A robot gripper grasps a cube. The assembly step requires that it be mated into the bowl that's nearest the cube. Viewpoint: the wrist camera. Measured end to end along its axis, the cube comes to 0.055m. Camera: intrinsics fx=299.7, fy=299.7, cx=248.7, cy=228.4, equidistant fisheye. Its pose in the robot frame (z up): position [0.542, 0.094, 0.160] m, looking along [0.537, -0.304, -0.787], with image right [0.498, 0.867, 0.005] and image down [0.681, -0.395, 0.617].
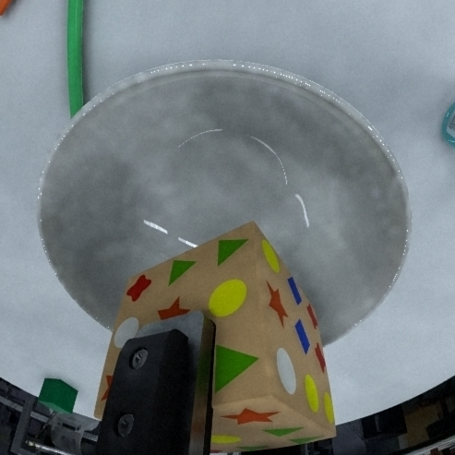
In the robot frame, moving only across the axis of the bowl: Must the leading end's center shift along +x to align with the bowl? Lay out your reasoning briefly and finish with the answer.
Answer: Move right ≈ -4.0 mm, along [0.60, 0.80, 0.00]
Move farther from the camera ≈ -5.1 mm, along [0.80, -0.60, 0.00]
x: -4.0 × 0.6 + -5.1 × 0.8 = -6.5 mm
Final answer: No

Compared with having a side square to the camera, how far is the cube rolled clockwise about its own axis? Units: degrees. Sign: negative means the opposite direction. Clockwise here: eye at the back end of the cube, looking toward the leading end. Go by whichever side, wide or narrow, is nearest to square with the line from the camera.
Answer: -33

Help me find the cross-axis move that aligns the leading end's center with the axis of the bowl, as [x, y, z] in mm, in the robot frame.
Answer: [-6.5, -0.2, 0.0]

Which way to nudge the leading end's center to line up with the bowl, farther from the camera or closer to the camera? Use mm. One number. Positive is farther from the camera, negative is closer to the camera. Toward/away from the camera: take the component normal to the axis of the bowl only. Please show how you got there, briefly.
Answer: Leading end at (226, 295), bowl at (217, 277)
Gap along the axis ≈ 4.4 mm
Pushed straight in, it lands at (226, 286)
Its miss has a component of 8.6 px farther from the camera
Scale that way ≈ 1.7 px/mm
Offset = 8.6 / 1.7 = 5.1 mm
Final answer: -5.1

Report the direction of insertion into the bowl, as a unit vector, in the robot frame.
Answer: [0.00, 0.00, -1.00]

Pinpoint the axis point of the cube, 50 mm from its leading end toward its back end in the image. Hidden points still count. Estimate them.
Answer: (223, 423)

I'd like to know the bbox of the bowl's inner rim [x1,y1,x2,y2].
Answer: [41, 71, 402, 362]

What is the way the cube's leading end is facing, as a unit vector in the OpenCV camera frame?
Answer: [-0.03, -0.61, 0.79]

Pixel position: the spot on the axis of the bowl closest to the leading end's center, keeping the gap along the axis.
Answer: (216, 285)
